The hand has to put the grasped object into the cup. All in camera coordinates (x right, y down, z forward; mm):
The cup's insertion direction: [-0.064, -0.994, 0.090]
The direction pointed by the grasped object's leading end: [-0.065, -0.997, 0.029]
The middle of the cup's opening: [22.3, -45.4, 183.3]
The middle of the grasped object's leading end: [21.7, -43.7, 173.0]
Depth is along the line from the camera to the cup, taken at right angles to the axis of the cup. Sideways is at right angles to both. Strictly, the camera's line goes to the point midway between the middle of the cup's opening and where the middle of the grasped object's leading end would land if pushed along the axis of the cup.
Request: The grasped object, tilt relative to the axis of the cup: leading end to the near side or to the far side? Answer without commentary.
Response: Near side

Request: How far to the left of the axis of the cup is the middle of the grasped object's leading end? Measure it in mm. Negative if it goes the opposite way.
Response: -0.7

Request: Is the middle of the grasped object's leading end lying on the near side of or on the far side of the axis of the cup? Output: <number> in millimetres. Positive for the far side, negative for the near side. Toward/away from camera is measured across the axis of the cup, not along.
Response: -10.1

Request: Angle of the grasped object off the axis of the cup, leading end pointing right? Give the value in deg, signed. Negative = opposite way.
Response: 0
